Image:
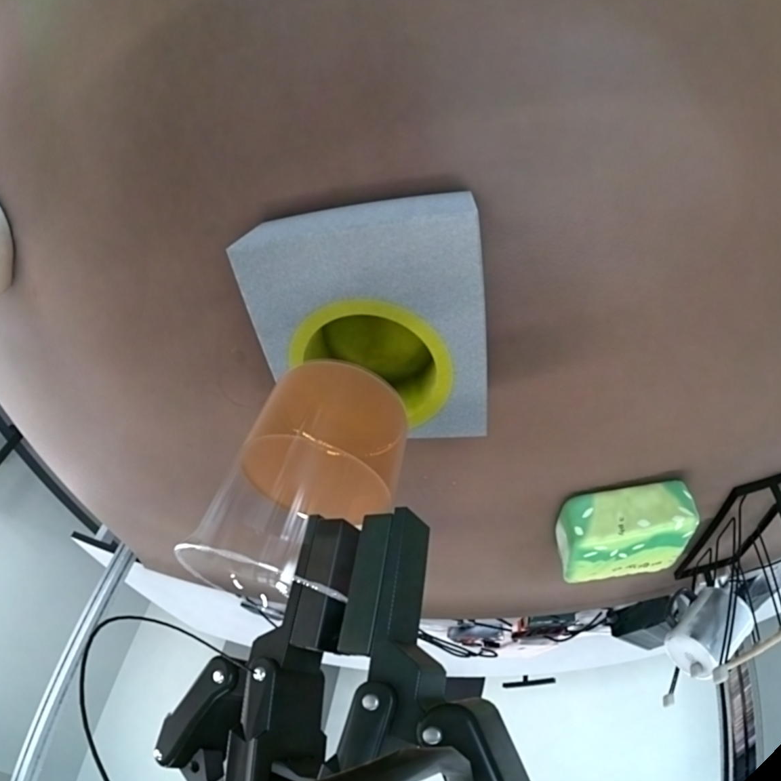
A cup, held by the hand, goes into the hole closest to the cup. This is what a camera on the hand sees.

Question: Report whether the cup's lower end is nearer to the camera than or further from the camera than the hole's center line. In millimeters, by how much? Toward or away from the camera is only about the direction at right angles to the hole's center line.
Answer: Further, 2.9 mm
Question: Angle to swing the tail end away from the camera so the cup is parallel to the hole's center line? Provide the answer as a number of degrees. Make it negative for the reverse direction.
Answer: -3.9
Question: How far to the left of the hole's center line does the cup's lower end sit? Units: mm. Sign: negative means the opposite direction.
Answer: +8.1
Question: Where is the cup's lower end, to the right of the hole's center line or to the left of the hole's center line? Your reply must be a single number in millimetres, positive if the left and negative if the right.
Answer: +8.1
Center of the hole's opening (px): (368, 374)
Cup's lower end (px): (341, 409)
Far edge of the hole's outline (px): (353, 419)
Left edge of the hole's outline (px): (303, 354)
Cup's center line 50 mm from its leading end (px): (310, 493)
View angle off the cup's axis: 49.4°
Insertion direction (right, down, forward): [0.18, -0.59, 0.79]
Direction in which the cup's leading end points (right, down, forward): [0.22, -0.63, 0.74]
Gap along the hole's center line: 28.9 mm
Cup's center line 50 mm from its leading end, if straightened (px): (314, 490)
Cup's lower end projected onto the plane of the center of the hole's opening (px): (353, 374)
